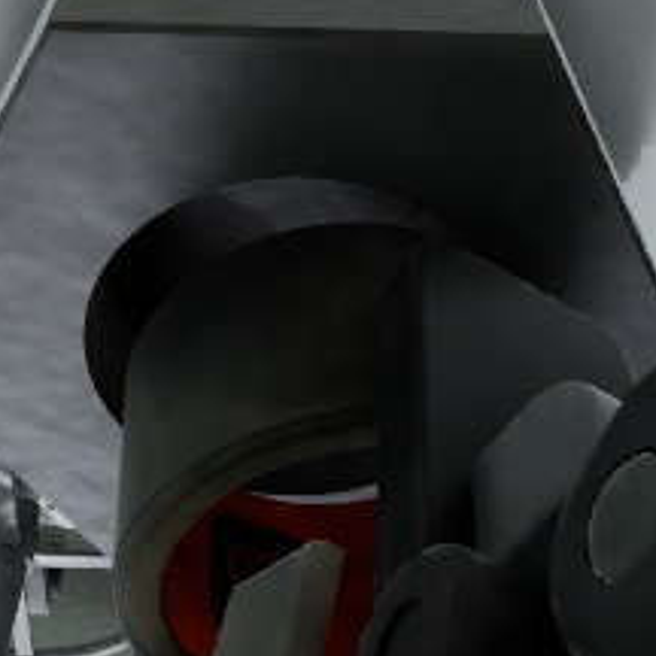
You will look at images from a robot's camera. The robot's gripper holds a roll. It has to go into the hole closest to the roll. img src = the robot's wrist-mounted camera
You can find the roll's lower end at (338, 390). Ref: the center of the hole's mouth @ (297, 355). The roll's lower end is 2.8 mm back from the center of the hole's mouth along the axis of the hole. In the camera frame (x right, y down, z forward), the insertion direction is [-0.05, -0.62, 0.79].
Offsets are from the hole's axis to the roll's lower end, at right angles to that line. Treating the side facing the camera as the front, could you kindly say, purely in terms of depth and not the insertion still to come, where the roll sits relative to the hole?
Behind it
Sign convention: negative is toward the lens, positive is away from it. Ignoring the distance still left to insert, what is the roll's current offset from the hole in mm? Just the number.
3
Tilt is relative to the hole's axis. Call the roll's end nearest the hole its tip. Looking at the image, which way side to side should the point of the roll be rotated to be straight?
Right
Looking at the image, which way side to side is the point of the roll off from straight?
Left
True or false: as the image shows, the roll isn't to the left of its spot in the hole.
True
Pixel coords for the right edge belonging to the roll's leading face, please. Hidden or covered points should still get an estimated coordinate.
(541, 375)
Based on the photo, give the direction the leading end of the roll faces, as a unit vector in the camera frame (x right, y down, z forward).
[-0.13, -0.61, 0.78]
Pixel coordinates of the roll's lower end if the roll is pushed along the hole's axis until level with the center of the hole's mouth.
(337, 373)
